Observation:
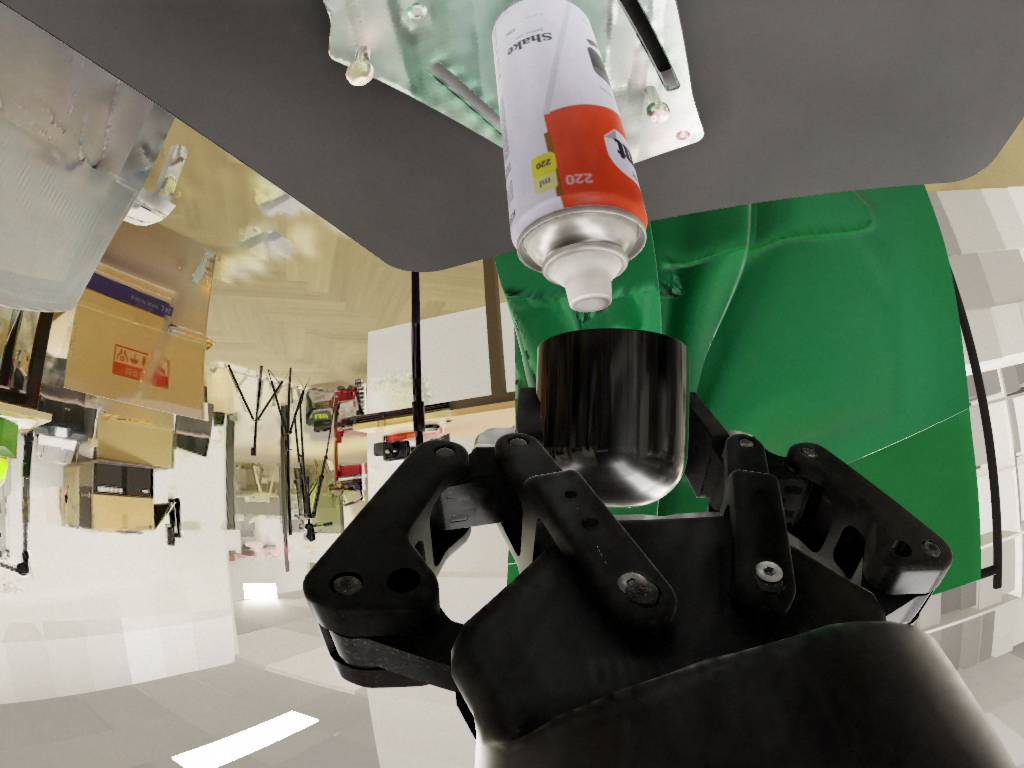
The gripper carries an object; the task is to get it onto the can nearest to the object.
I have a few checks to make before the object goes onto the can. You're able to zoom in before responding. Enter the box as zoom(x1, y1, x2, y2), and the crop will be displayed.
zoom(490, 220, 800, 530)
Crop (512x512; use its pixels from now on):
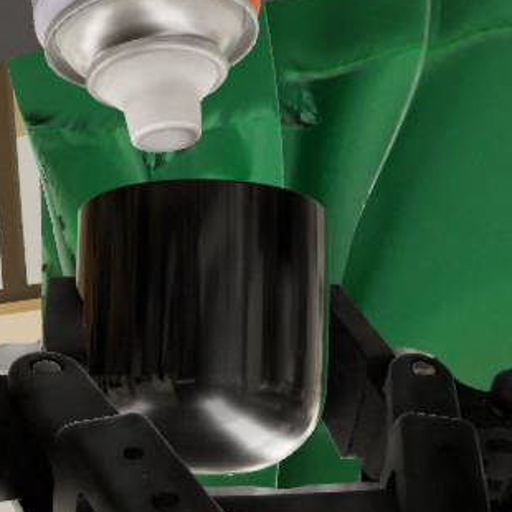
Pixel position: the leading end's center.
(203, 218)
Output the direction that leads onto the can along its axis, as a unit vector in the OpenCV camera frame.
[-0.08, -0.97, 0.24]
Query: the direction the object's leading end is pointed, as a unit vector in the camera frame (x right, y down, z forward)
[0.07, -0.98, 0.20]
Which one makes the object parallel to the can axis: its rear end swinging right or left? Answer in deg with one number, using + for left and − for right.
-8
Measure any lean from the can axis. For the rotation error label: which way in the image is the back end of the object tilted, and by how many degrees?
Left, 8°
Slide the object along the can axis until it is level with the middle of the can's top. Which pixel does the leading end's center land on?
(192, 139)
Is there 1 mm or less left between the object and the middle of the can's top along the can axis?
no
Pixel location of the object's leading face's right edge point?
(328, 220)
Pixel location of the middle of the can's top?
(167, 140)
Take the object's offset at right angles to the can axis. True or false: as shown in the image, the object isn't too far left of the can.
True
